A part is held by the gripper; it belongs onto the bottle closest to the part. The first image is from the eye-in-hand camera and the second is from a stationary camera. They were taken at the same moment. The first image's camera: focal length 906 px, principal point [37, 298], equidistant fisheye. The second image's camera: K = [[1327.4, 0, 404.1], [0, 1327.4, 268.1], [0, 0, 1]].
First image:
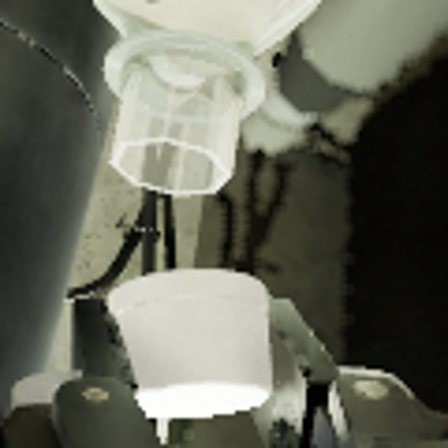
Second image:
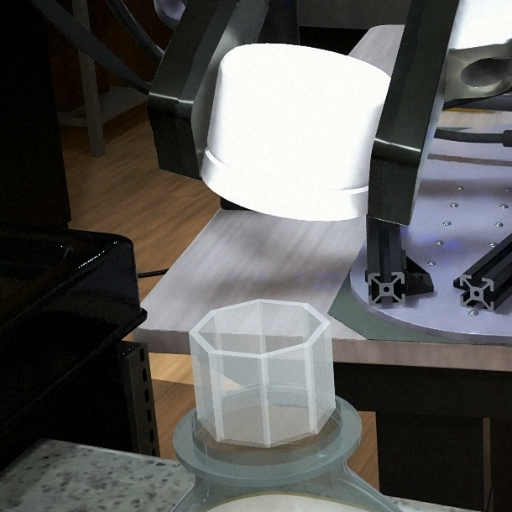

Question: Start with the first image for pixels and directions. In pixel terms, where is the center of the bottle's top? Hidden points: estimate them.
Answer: [170, 168]
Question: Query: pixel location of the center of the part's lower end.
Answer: [186, 296]
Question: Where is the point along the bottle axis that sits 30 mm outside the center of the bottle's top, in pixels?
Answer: [145, 315]
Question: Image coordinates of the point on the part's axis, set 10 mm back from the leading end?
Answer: [189, 349]
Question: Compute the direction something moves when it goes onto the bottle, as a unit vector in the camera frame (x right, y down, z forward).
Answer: [0.20, -0.93, 0.29]
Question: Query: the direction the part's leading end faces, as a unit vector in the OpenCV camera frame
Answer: [-0.01, -0.95, 0.31]
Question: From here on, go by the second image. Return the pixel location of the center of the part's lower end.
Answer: [291, 185]
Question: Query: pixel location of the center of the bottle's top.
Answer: [259, 327]
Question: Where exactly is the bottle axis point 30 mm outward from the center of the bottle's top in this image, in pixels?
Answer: [246, 158]
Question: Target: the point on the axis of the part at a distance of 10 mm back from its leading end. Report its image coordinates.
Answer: [300, 127]
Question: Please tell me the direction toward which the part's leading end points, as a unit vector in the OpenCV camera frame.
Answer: [-0.19, 0.90, 0.39]
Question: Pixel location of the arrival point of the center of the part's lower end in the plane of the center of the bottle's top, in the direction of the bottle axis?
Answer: [300, 326]
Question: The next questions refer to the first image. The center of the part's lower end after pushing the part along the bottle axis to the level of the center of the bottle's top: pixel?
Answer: [205, 173]
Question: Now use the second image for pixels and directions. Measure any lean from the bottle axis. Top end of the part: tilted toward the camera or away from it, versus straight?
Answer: Toward
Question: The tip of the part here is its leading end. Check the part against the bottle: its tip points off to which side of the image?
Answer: Left
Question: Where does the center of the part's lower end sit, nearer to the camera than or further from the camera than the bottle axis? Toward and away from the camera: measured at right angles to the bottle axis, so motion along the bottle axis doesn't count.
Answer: Nearer
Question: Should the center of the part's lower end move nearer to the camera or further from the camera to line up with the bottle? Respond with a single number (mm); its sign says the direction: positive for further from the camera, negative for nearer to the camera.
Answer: 0.9
